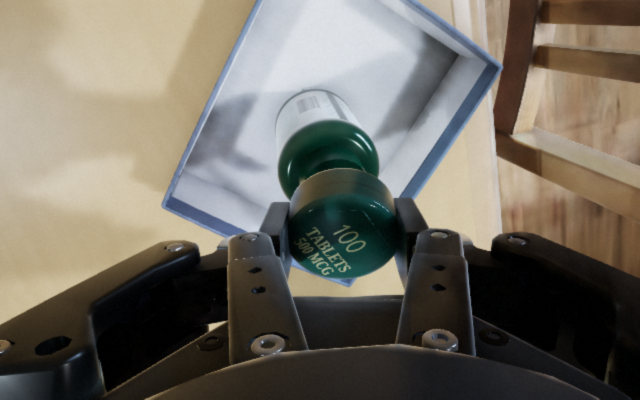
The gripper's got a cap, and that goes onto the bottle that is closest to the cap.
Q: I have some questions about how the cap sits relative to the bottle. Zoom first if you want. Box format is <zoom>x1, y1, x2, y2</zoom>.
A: <zoom>270, 80, 470, 280</zoom>
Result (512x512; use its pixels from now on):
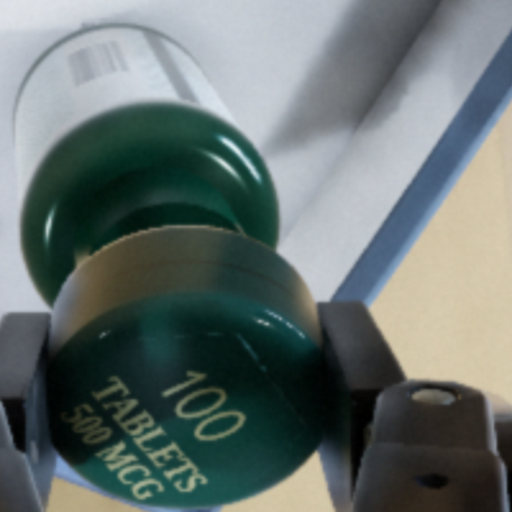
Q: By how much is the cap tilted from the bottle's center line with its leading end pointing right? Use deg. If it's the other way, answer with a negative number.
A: +10
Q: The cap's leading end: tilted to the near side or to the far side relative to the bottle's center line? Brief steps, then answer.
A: If it were straight, the cap would be seen about 28° from end-on
It's seen about 40° from end-on
Its back end leans 40 - 28 = 12° to the far side, so its leading end points to the near side
Answer: Near side
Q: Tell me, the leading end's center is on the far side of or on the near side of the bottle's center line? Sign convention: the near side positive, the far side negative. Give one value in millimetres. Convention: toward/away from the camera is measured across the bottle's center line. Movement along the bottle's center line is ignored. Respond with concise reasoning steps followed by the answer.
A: Leading end at x=183, y=333, bottle at x=170, y=287
Gap along the axis ≈ 28.9 mm
Pushed straight on, it lands at x=158, y=258
Its miss has a component of 31.6 px to the near side
Scale that way ≈ 5.31 px/mm
Offset = 31.6 / 5.31 = 6.0 mm
Answer: +6.0
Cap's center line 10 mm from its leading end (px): x=185, y=379
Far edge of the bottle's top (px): x=195, y=362
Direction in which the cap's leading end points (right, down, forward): [0.01, -0.62, 0.78]
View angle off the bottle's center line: 25 degrees
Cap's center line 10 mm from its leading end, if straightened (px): x=194, y=365
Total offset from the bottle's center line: 6.0 mm
